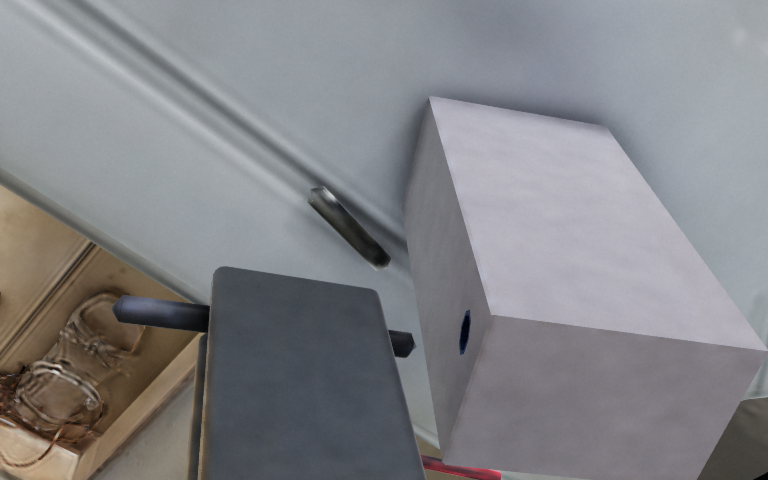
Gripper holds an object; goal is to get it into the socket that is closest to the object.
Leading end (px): (416, 346)
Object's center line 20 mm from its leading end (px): (298, 331)
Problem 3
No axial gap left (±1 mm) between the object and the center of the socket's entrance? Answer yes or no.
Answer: No
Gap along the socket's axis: 6 mm
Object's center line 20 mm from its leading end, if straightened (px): (296, 331)
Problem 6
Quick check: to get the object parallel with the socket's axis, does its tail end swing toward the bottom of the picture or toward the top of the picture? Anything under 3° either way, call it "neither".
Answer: neither
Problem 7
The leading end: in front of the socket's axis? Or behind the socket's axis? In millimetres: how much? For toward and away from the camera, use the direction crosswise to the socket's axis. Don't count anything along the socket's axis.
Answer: Behind, 7 mm
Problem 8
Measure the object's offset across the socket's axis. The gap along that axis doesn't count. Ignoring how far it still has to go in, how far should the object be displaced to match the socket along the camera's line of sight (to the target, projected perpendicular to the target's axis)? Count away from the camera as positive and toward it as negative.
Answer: -7 mm
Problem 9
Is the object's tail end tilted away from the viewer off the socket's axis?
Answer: No
